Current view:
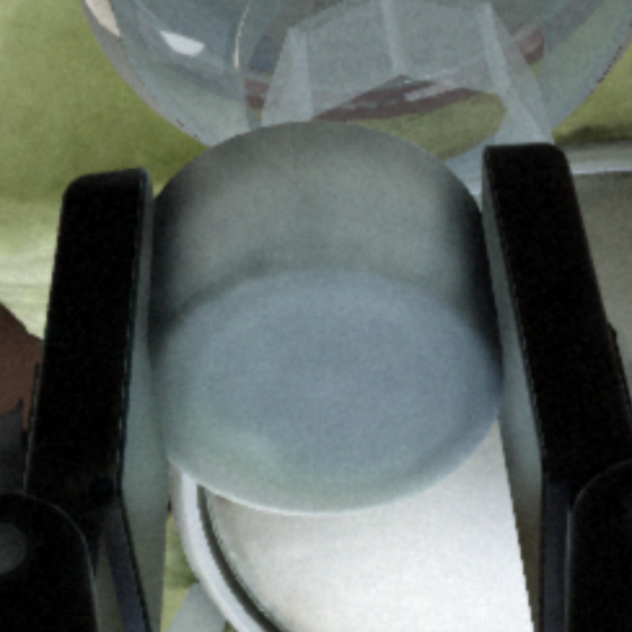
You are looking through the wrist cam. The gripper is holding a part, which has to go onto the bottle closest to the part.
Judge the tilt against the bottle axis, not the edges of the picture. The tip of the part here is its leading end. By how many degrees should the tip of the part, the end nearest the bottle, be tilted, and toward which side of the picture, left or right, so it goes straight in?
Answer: 2° to the left
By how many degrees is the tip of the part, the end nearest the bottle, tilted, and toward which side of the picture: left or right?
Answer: 2° to the right
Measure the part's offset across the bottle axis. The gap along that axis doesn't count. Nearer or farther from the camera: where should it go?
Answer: nearer
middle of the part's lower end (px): (312, 259)
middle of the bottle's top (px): (413, 179)
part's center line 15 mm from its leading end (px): (318, 381)
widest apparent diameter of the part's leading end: 350 px
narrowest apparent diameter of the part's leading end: 266 px
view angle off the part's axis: 40°
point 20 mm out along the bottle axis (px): (440, 335)
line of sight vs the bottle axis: 37°
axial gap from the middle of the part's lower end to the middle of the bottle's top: 3 mm
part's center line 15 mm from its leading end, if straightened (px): (323, 378)
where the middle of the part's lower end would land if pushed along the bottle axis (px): (309, 235)
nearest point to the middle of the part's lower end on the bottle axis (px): (417, 203)
